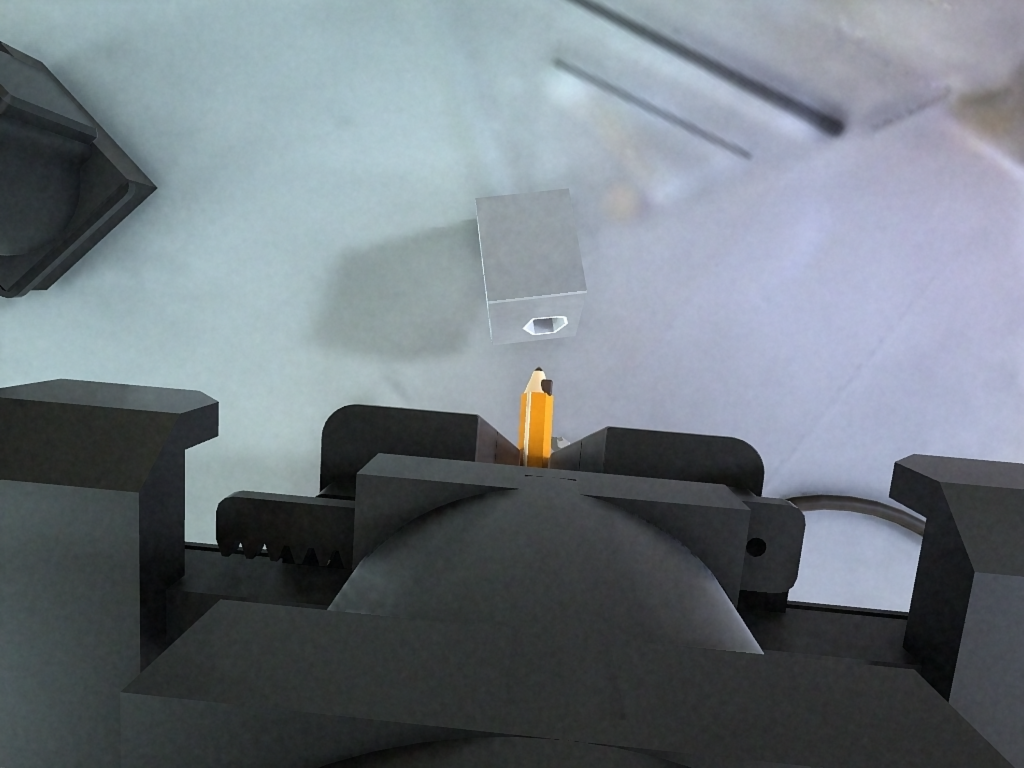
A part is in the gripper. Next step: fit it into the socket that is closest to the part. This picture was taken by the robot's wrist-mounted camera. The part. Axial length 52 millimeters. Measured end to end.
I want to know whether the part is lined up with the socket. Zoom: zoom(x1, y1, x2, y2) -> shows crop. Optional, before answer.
zoom(420, 240, 680, 500)
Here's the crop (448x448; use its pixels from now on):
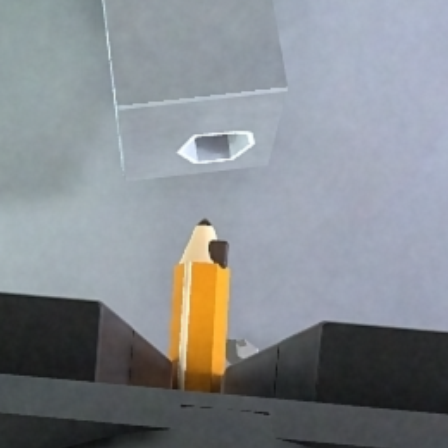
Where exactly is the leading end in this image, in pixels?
(205, 214)
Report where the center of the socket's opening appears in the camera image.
(216, 147)
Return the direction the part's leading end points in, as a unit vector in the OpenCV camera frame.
[0.07, -0.97, 0.22]
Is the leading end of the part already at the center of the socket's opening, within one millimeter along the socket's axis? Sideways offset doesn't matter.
no
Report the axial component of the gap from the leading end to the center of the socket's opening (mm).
15
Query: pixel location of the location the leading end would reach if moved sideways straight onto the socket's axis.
(227, 219)
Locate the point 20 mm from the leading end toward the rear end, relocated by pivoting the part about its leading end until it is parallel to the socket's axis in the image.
(220, 319)
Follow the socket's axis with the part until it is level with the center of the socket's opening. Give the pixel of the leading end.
(194, 139)
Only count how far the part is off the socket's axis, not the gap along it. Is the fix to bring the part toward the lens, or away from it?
Away from the lens, 5 mm.
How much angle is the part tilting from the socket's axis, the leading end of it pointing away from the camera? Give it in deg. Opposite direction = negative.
-4
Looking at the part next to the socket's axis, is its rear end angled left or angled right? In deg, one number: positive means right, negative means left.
-11
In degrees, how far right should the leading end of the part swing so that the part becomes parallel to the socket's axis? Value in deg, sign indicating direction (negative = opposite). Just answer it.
-11
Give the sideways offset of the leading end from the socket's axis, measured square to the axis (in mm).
6
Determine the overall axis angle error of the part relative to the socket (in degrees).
12
